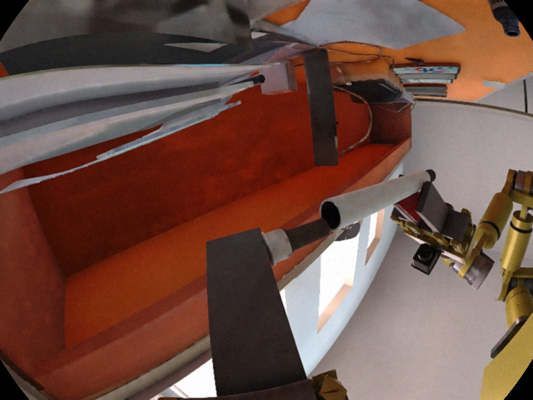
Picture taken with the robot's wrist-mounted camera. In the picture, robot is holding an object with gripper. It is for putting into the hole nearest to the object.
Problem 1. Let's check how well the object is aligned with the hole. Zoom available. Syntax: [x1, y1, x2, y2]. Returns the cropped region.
[230, 160, 360, 290]
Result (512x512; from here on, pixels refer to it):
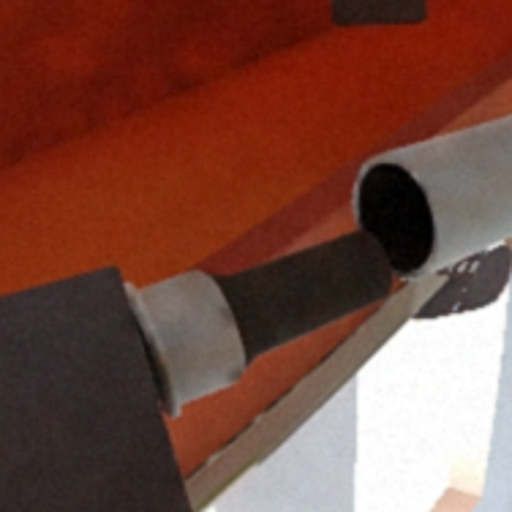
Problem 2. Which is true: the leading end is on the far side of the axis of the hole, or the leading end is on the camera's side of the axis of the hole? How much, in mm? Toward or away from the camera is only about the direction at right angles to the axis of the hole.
0 mm
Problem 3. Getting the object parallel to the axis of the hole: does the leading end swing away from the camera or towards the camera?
Away
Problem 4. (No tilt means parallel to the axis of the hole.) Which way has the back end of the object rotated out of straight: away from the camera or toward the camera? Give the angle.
Away from the camera, 13°
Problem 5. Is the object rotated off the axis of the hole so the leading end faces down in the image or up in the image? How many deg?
Up, 1 deg
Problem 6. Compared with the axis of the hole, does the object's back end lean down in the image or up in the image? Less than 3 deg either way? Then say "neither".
neither
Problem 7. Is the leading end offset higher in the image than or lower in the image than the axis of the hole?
Lower
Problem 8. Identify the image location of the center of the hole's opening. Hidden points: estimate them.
[393, 218]
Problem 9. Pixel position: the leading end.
[375, 261]
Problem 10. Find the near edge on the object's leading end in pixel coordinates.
[390, 257]
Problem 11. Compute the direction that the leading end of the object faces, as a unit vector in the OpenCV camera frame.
[0.93, -0.31, 0.19]
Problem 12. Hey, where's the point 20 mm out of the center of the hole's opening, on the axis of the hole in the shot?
[249, 270]
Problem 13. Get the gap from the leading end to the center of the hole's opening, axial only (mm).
5 mm
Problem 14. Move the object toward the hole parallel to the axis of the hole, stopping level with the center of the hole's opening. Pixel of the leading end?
[406, 249]
